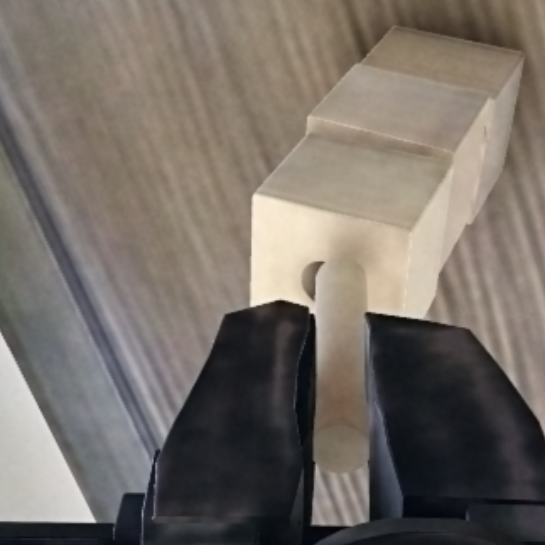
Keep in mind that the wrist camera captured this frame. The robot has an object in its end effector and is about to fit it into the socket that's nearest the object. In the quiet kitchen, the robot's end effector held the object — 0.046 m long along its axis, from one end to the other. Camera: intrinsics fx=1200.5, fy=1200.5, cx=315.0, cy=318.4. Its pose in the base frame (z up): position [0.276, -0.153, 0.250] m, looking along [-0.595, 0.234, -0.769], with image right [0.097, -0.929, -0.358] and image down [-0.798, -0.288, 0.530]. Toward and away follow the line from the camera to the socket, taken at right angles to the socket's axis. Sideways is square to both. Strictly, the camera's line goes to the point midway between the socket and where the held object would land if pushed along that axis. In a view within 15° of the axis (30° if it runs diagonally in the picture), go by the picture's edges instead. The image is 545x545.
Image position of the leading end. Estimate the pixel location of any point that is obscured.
(341, 278)

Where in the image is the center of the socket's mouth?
(326, 284)

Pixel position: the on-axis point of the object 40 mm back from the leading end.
(340, 421)

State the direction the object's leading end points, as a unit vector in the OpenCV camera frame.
[0.02, -0.53, 0.85]

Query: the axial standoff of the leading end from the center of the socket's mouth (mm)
5.6 mm

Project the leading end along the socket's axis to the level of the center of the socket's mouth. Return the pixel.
(352, 262)

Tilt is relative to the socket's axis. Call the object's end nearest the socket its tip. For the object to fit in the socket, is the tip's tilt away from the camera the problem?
Yes

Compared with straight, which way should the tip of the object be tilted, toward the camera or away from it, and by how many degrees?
Toward the camera, 12°

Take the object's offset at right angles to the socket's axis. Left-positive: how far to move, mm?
1.6 mm

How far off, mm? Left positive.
-1.6 mm

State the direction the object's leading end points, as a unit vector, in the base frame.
[-0.08, 0.33, -0.94]

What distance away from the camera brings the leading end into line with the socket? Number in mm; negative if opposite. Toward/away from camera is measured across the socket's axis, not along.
7.4

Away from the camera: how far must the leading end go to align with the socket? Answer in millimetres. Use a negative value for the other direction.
7.4

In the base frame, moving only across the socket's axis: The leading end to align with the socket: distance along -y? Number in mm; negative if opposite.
-4.2

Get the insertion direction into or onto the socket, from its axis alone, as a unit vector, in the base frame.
[0.00, 0.00, -1.00]

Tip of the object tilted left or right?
Left

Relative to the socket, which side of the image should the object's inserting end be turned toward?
Right
